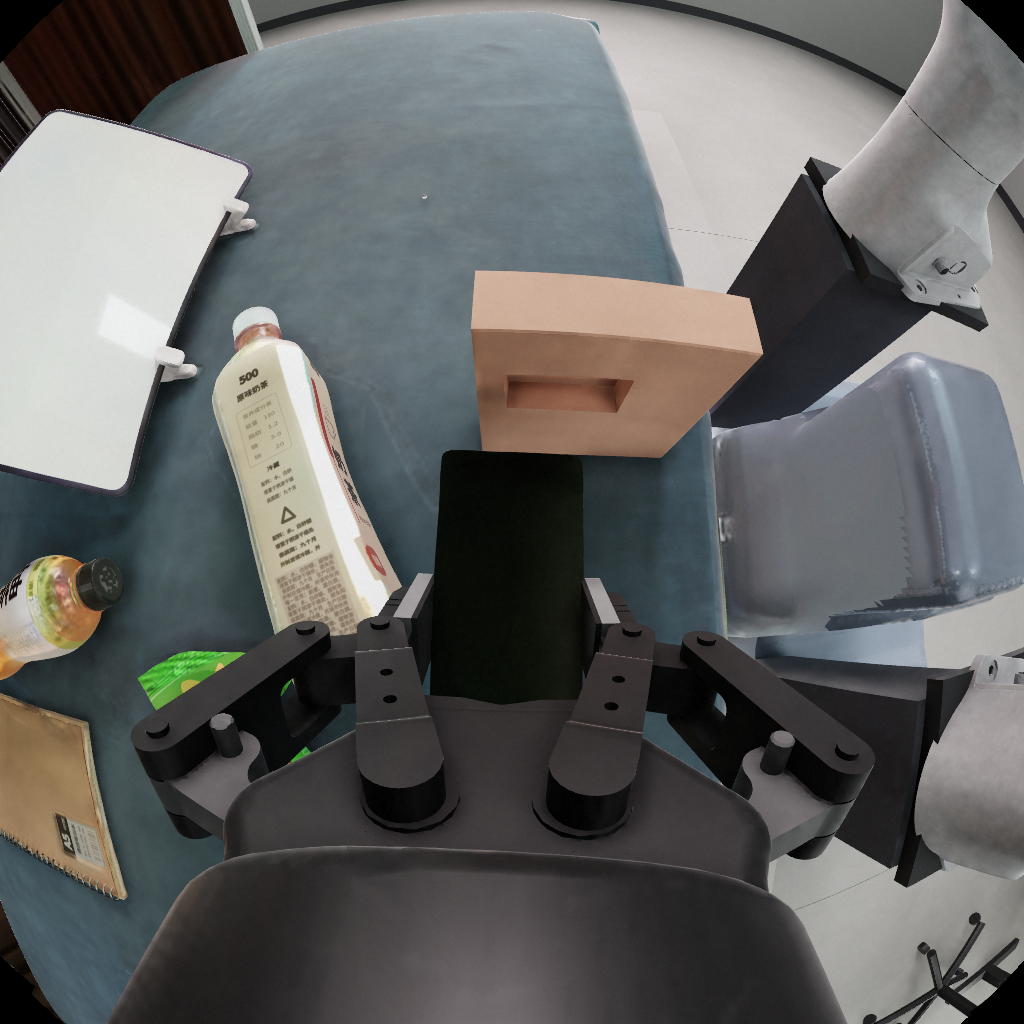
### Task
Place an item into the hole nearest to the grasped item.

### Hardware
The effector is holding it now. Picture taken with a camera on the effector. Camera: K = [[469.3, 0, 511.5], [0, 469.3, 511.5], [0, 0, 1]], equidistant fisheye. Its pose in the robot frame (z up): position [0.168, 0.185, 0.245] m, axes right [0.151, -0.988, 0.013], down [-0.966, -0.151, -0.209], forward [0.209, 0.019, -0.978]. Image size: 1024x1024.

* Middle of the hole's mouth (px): (564, 394)
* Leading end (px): (510, 465)
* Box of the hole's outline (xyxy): [502, 373, 635, 412]
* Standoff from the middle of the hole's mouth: 33 mm
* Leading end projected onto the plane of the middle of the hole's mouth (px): (511, 385)
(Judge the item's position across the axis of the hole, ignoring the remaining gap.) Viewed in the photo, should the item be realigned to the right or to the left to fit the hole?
Right
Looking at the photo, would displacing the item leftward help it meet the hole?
No
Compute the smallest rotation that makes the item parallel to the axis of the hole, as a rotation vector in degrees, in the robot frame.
[0, -2, 1]
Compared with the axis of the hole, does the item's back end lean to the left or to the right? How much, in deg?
Left, 0.5°
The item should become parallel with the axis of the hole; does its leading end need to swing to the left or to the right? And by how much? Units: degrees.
Left, 0.5°
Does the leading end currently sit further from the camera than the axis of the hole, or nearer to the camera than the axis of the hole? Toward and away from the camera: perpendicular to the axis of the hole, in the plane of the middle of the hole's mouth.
Nearer
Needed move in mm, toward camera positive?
-8 mm
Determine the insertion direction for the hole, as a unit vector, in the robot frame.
[0.99, 0.13, 0.00]
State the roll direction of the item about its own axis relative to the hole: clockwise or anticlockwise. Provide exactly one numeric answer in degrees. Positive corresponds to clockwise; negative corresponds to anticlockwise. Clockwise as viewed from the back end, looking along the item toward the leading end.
2.9
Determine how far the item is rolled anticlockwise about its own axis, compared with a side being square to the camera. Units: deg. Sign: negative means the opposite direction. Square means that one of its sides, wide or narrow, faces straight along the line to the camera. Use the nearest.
-3.8
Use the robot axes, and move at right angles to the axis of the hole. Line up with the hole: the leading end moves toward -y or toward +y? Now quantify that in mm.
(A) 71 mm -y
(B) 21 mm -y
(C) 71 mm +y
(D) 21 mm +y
B
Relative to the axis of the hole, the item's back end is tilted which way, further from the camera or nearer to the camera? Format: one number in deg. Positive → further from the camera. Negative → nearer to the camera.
-2.5
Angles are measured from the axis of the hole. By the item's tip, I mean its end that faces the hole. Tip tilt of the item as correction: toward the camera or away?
As correction, the tip should be tilted 2.5° toward the camera.
